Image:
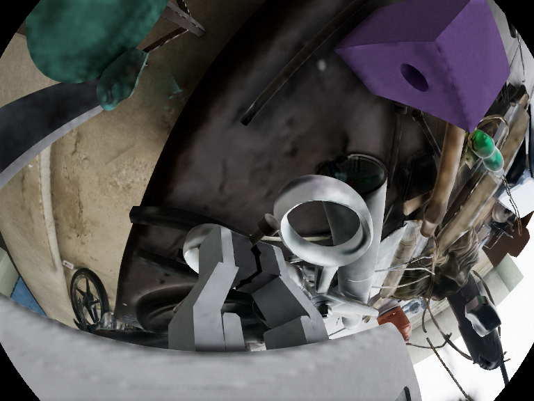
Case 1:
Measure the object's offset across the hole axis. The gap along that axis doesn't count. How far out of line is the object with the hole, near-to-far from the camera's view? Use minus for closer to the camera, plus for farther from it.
+1.9 mm

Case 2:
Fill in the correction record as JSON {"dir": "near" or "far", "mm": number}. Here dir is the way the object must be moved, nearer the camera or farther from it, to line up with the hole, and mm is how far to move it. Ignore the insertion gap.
{"dir": "near", "mm": 1.9}
